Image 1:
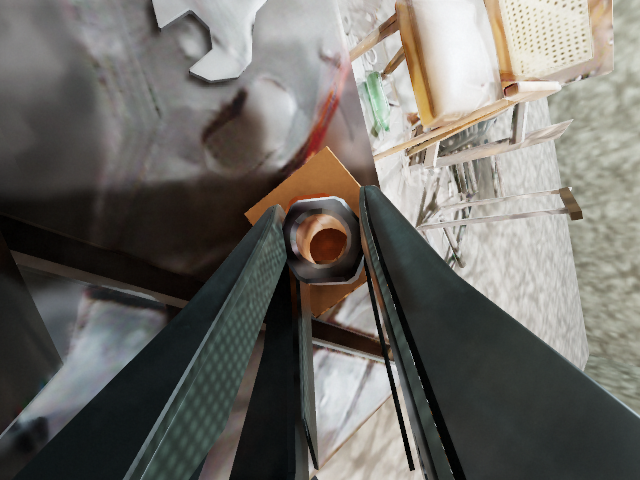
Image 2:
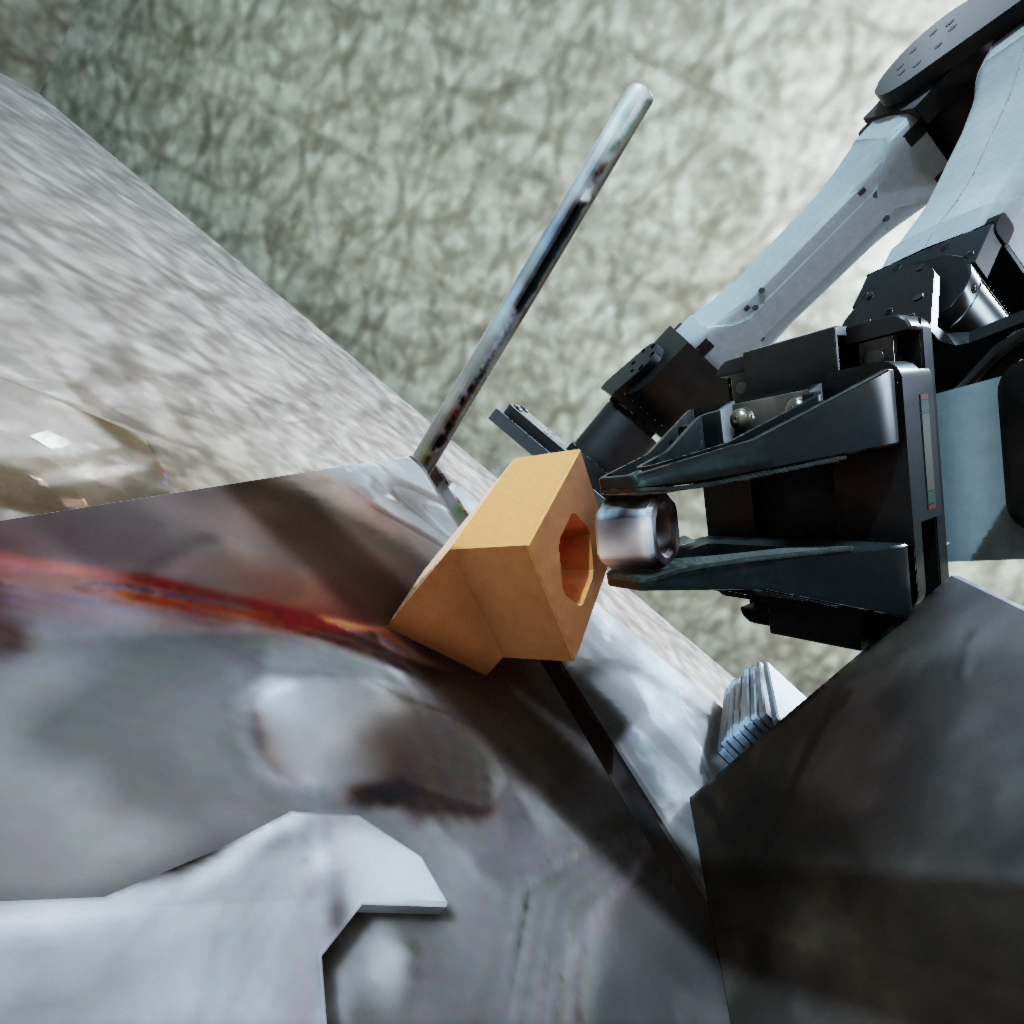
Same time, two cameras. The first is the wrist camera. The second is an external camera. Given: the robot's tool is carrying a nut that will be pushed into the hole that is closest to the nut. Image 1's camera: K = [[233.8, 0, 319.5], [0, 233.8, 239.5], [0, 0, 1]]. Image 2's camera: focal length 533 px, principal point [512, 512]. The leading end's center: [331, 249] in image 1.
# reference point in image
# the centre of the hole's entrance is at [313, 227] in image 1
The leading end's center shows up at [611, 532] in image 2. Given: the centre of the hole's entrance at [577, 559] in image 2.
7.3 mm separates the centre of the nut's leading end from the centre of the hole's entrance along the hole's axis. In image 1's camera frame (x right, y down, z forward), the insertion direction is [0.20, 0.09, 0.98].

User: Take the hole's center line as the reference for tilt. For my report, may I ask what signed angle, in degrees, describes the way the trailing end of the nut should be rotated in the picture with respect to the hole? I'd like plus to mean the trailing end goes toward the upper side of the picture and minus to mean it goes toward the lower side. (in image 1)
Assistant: -7°

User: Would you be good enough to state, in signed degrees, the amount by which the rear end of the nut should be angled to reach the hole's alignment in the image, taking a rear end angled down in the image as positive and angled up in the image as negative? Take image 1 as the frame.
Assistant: +7°

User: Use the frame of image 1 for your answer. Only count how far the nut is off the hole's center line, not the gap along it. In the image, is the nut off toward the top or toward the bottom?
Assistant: Bottom

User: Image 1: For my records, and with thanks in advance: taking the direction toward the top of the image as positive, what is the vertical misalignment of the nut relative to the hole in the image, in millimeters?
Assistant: -8.0 mm

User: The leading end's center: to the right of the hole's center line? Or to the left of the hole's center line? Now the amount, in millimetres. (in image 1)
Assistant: 6.9 mm right

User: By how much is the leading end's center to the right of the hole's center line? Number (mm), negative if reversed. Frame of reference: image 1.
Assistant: +6.9
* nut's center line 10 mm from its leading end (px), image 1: [324, 242]
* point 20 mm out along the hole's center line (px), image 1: [296, 215]
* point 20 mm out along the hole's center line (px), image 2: [651, 556]
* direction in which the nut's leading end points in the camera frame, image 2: [-0.80, 0.07, 0.59]
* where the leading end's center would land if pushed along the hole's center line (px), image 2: [586, 533]
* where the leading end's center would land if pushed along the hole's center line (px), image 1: [334, 250]

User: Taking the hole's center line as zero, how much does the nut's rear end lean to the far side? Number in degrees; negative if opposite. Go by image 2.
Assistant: -7

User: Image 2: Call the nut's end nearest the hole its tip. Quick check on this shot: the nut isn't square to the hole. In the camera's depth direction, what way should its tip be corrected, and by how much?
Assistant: Toward the camera, 7°
